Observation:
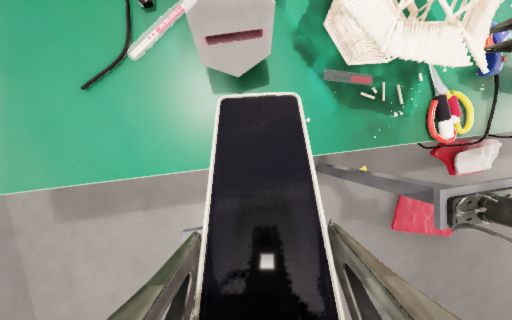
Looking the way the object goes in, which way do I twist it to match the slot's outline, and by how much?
Clockwise, 3°
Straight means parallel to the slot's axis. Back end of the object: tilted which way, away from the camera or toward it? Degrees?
Toward the camera, 6°
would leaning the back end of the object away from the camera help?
yes
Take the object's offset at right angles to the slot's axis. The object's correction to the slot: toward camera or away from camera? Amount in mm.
Away from camera, 13.2 mm.
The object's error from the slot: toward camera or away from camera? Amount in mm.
Toward camera, 13.2 mm.
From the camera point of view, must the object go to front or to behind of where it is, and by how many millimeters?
To behind, 13.2 mm
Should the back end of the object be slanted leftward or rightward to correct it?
It should be slanted rightward.
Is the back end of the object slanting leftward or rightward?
It slants leftward.
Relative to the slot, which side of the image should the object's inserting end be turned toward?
Left
